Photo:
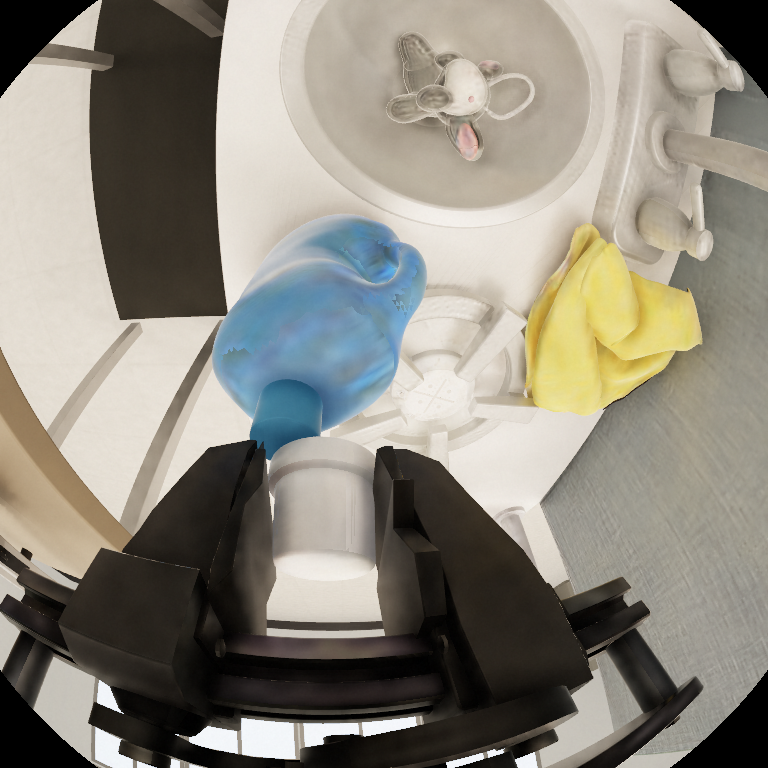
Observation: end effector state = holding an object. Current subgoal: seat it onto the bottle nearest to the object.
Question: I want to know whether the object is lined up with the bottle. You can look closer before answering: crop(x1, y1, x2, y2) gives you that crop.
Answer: crop(200, 400, 420, 620)
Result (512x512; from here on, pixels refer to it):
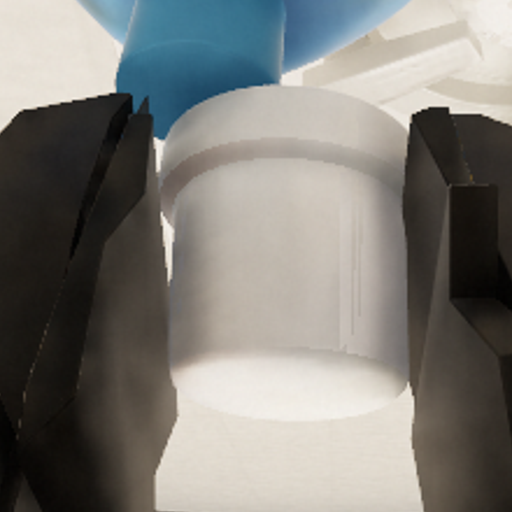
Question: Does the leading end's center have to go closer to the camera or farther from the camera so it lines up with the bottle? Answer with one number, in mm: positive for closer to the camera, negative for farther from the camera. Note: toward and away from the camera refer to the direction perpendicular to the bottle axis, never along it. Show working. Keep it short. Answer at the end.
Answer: Leading end at (291, 164), bottle at (195, 102)
Gap along the axis ≈ 0.5 mm
Pushed straight on, it lands at (291, 160)
Its miss has a component of 47.6 px farther from the camera
Scale that way ≈ 6.42 px/mm
Offset = 47.6 / 6.42 = 7.4 mm
So: 7.4
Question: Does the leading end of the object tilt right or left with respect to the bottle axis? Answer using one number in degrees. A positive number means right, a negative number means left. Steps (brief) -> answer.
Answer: Leading end at (291, 164)
20 mm back along its center line: (288, 354)
If it were straight, that would be at (288, 352)
The difference has a component of 0.0 px right
At about 11.89 px/mm, that's 0.0 / 11.89 = 0.0 mm
Its back end leans asin(0.0 / 20) = 0° that way
So: 0
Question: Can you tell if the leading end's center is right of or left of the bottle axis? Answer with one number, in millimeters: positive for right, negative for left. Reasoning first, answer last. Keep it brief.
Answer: Leading end at (291, 164), bottle at (195, 102)
Gap along the axis ≈ 0.5 mm
Pushed straight on, it lands at (291, 160)
Its miss has a component of 100.9 px right
Scale that way ≈ 10.47 px/mm
Offset = 100.9 / 10.47 = 9.6 mm
So: 9.6
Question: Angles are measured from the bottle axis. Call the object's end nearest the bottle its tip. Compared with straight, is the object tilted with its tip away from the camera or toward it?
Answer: It's tilted with its tip toward the camera.
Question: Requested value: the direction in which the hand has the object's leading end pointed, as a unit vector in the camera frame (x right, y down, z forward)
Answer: [-0.08, -0.65, 0.75]
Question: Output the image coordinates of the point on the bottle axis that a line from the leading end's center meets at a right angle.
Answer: (195, 106)
